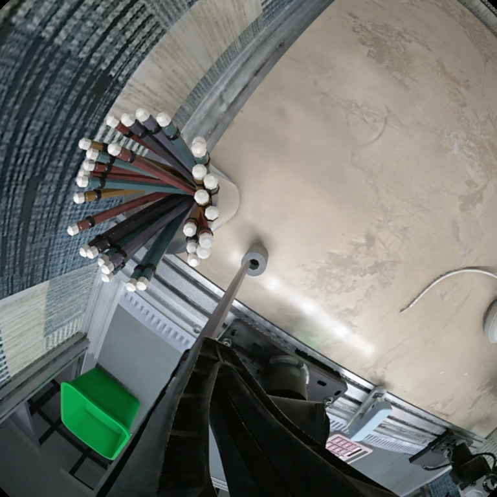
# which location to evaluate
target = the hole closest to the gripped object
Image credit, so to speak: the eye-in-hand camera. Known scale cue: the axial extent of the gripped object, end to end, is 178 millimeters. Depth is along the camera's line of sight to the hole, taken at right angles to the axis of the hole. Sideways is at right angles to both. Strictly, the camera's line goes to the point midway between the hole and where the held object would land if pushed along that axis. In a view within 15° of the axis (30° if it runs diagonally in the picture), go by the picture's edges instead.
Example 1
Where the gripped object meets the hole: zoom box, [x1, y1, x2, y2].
[210, 200, 310, 300]
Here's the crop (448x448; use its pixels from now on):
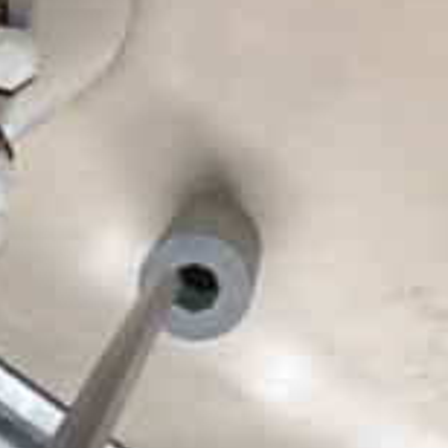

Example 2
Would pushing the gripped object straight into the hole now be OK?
No. Tilt the gripped object's tail end 4° away from the camera, pivoting on its leading end. Shift the gripped object 6 mm right and 3 mm away from the camera. Then slide it straight in.
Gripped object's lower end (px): [163, 285]
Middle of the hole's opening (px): [194, 287]
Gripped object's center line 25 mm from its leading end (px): [148, 312]
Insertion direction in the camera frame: [0.14, -0.20, 0.97]
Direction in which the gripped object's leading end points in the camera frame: [0.11, -0.15, 0.98]
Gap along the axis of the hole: 19 mm
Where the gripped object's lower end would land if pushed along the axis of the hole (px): [175, 264]
